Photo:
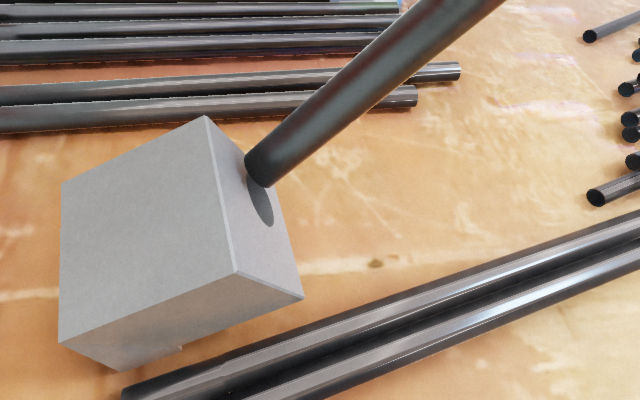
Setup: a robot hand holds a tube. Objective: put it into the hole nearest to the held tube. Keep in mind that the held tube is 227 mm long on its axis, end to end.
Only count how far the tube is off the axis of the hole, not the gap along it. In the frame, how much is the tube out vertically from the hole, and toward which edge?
7.3 mm, toward the top edge

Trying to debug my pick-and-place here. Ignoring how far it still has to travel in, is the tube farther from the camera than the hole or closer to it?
Closer

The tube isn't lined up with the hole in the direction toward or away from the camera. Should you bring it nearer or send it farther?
Farther

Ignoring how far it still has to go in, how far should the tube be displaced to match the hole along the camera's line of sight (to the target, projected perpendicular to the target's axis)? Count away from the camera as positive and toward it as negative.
+4.9 mm

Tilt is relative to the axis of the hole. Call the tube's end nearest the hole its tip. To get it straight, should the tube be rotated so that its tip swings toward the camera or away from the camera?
Toward the camera

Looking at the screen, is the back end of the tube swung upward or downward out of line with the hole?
upward

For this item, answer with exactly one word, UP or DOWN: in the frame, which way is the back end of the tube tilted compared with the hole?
UP
